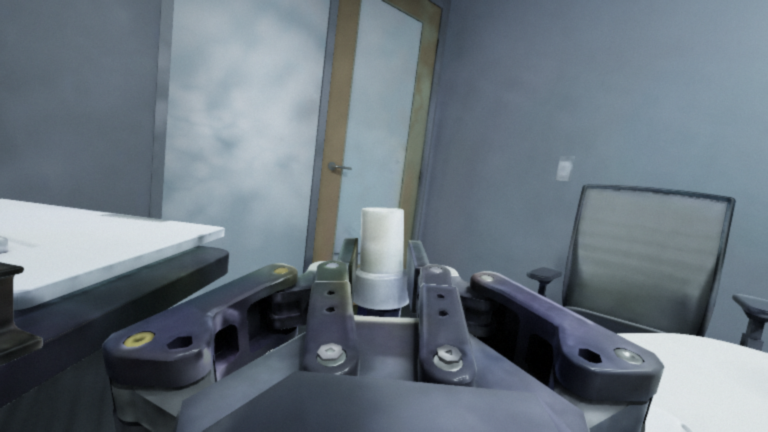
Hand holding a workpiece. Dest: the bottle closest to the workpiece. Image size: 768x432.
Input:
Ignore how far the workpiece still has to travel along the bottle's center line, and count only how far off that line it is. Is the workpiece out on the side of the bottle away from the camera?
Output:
No
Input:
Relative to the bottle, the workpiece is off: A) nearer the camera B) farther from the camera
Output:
A
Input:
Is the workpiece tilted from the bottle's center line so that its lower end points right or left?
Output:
right
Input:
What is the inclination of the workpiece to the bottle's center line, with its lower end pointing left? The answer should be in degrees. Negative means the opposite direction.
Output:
-6.0
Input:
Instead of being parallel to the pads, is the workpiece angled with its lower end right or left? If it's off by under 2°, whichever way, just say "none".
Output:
none
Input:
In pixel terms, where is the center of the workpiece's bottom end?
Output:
(381, 300)
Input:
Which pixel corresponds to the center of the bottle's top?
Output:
(380, 304)
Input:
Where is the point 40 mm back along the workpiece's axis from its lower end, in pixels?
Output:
(382, 222)
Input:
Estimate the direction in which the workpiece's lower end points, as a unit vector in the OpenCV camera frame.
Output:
[-0.02, 1.00, 0.07]
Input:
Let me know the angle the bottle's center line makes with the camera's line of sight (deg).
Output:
69.3°
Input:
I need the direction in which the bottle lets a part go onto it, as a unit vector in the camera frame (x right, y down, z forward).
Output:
[-0.12, 0.99, 0.09]
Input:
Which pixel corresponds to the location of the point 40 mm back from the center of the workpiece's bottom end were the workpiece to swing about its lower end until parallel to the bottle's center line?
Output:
(390, 223)
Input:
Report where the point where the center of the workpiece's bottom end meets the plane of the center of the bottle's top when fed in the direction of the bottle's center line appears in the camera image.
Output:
(380, 307)
